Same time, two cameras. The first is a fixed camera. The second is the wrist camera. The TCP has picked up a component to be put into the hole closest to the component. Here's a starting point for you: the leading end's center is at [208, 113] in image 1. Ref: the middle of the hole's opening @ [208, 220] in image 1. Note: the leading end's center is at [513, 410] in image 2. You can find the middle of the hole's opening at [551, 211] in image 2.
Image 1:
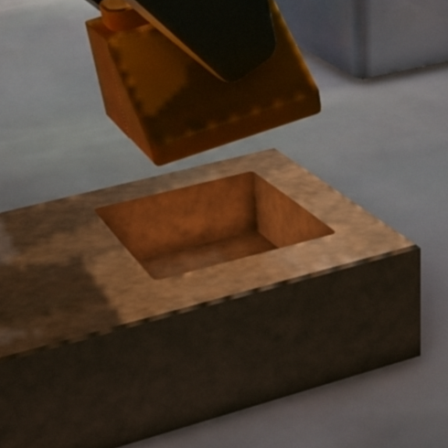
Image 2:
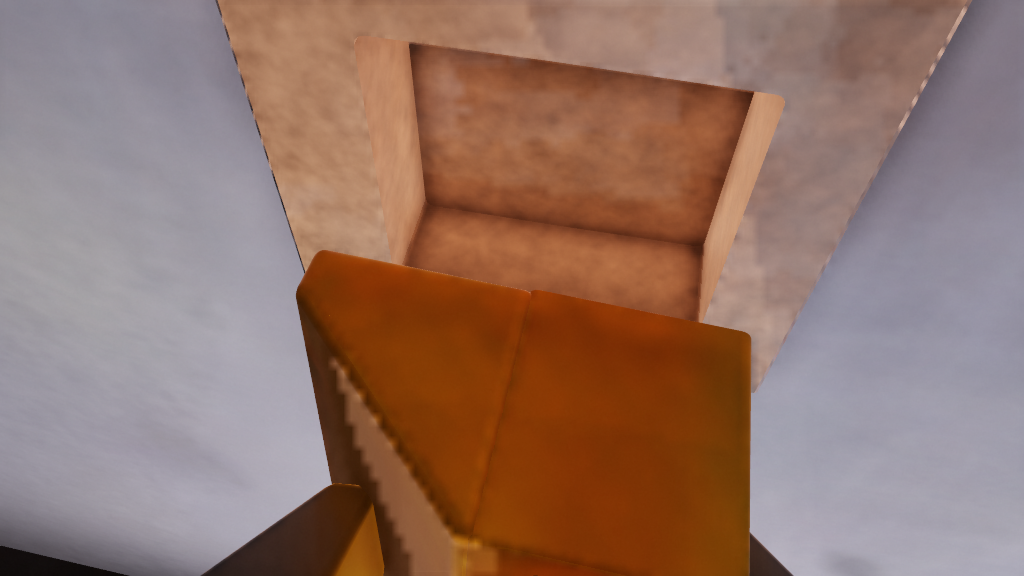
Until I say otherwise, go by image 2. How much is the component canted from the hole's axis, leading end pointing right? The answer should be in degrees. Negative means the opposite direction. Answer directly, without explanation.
1

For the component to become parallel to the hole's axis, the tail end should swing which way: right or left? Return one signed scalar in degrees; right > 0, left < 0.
1

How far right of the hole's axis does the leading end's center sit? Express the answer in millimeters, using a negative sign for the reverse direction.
0.6

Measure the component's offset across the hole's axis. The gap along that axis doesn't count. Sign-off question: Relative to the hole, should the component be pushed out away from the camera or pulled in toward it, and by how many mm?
In toward the camera, 1.9 mm

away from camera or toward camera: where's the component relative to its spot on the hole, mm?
away from camera, 1.9 mm

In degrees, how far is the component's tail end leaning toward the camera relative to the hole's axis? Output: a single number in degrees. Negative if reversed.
6

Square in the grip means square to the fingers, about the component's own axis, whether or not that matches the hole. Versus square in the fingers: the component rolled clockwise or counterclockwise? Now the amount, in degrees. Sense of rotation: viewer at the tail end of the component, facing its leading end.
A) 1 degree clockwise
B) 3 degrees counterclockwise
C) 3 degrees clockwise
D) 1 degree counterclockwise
C

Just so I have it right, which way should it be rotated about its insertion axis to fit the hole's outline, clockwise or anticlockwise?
Anticlockwise

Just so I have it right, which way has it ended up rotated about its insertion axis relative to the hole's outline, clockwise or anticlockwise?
Clockwise
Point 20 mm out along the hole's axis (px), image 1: [200, 123]
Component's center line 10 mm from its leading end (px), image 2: [487, 516]
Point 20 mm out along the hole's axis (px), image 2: [512, 384]
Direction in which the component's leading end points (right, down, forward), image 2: [0.20, -0.72, 0.67]
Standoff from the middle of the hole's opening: 21.4 mm
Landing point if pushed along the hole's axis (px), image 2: [554, 224]
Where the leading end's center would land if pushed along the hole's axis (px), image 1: [217, 217]
